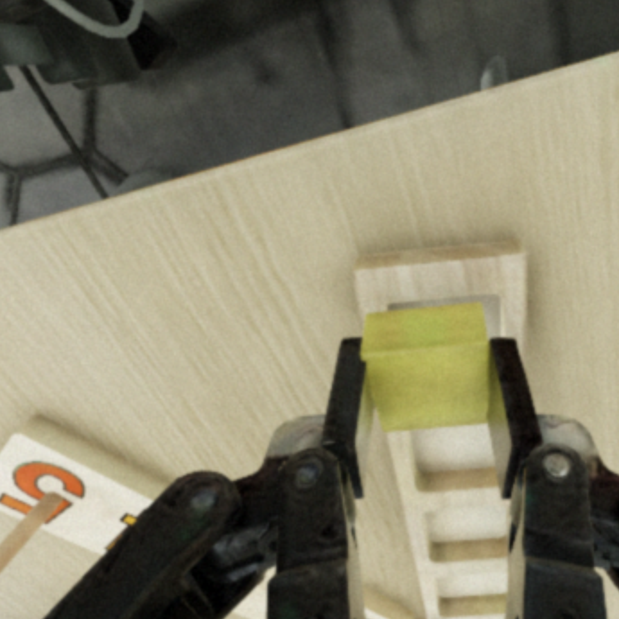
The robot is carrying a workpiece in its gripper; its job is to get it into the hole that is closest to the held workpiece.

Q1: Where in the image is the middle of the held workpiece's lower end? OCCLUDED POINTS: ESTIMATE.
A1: (429, 349)
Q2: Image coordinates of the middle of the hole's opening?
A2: (447, 350)
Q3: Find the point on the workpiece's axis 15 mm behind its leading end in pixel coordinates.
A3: (430, 386)
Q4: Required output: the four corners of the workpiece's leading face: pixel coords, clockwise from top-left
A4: (364, 311), (482, 299), (485, 381), (385, 390)
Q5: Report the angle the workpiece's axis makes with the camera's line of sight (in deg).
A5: 41°
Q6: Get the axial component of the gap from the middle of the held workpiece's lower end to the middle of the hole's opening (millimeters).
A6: 21.8 mm
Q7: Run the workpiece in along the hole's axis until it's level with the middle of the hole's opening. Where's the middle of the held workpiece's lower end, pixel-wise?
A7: (428, 314)
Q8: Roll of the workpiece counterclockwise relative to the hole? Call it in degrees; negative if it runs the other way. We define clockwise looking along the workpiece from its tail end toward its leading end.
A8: 1
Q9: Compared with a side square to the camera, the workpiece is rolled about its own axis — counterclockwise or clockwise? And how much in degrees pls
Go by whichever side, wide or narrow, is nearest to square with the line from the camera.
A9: Counterclockwise, 6°
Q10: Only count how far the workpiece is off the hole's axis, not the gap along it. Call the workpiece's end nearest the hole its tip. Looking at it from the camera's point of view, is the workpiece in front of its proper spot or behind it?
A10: front
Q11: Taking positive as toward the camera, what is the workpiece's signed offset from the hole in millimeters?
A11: +14.0 mm
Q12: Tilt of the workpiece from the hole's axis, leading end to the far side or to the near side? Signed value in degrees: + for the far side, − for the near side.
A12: -10
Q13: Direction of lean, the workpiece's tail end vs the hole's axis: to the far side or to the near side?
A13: Far side
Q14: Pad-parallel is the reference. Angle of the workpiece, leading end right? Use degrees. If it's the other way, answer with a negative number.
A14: 0
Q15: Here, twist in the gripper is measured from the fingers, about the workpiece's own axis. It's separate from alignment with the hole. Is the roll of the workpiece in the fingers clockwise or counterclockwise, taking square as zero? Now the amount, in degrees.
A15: Counterclockwise, 7°
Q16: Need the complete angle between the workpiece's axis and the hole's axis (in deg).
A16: 10°
